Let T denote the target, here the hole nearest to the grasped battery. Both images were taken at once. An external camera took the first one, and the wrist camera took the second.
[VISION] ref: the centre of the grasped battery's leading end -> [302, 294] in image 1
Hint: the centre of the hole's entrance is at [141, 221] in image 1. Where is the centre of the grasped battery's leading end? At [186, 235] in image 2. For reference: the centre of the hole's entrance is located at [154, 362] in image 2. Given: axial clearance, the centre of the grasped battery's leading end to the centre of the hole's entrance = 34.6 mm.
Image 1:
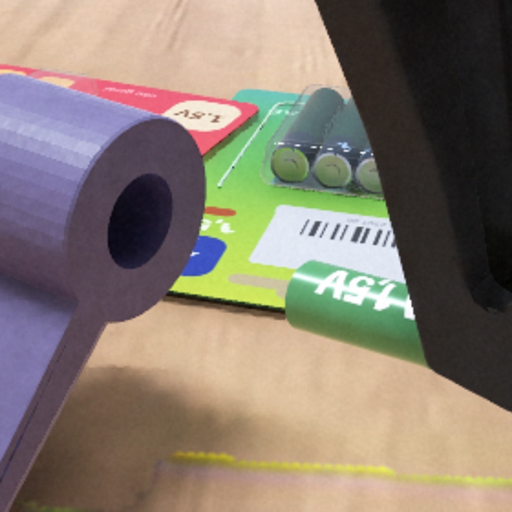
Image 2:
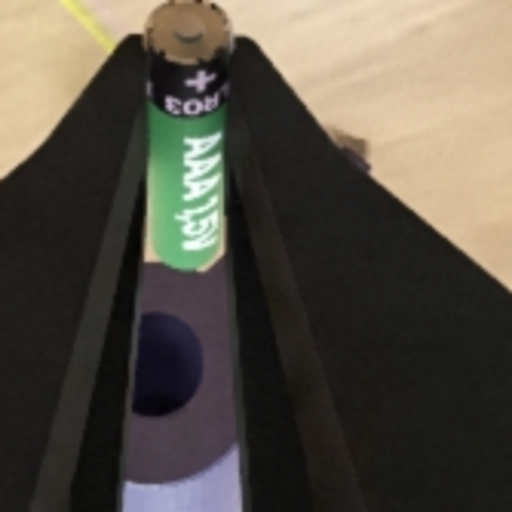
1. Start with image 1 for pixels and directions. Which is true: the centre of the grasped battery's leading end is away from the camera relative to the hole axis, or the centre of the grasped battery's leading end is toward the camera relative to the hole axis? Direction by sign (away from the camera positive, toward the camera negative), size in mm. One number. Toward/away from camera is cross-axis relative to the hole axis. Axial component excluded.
-4.1
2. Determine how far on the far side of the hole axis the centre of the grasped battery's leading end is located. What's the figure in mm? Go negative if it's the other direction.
-4.1
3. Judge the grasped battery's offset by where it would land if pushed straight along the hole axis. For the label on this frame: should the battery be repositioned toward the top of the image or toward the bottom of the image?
Top
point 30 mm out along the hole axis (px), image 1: [295, 275]
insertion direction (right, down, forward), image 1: [-0.81, -0.25, 0.52]
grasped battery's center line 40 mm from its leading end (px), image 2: [188, 48]
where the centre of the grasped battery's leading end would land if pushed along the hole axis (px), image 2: [182, 365]
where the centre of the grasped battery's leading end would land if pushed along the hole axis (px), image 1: [121, 229]
